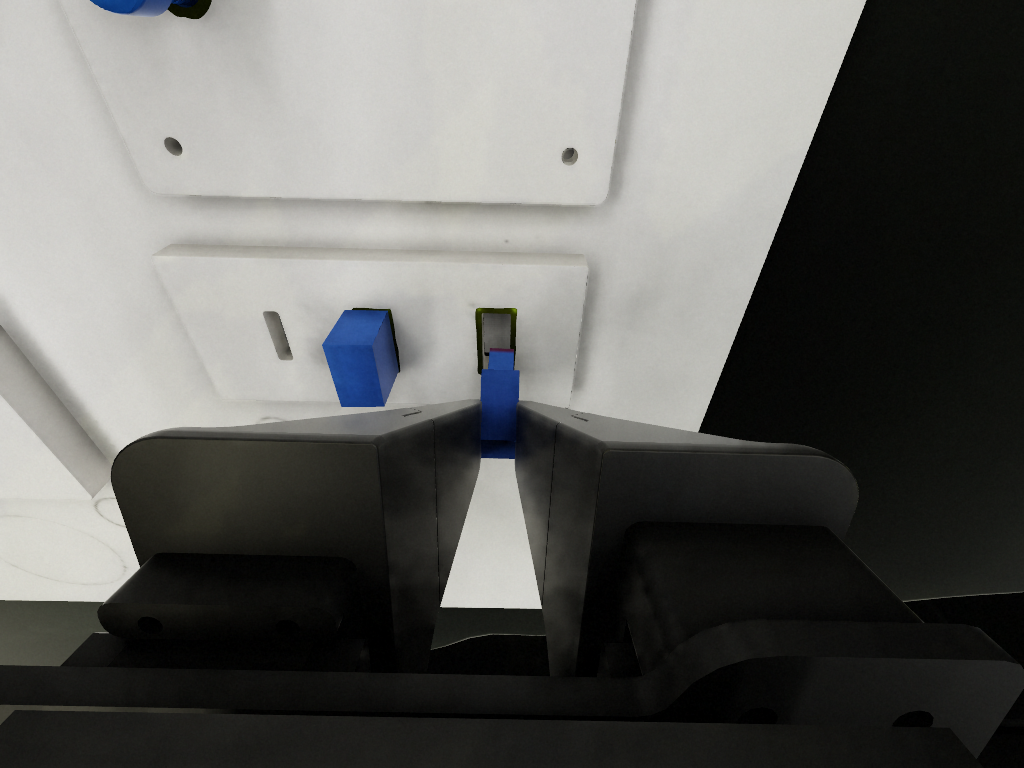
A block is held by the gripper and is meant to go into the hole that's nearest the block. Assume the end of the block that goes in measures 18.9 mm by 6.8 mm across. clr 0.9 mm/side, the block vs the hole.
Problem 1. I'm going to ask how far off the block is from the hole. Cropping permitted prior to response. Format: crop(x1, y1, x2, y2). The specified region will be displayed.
crop(390, 260, 630, 500)
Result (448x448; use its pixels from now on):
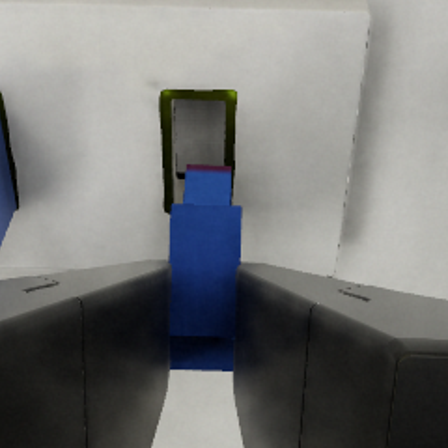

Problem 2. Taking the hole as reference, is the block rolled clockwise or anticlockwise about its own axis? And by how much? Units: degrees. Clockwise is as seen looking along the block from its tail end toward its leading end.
Clockwise, 1°

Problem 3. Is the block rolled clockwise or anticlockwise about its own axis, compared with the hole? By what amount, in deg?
Clockwise, 1°

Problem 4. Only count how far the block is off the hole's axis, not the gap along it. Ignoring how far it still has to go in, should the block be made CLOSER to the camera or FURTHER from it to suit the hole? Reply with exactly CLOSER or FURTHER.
CLOSER

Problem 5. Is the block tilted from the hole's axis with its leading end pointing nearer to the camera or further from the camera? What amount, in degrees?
Nearer, 15°

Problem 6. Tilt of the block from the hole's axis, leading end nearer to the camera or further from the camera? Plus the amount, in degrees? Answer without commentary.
Nearer, 15°
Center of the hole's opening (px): [198, 156]
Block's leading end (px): [207, 204]
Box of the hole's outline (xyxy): [170, 98, 226, 209]
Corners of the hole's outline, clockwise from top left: [170, 98], [226, 100], [223, 209], [172, 207]
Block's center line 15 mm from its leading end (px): [203, 284]
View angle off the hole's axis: 33°
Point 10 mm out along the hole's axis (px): [195, 192]
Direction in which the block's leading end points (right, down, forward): [0.02, -0.79, 0.61]
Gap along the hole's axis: 7.4 mm
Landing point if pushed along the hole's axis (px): [208, 178]
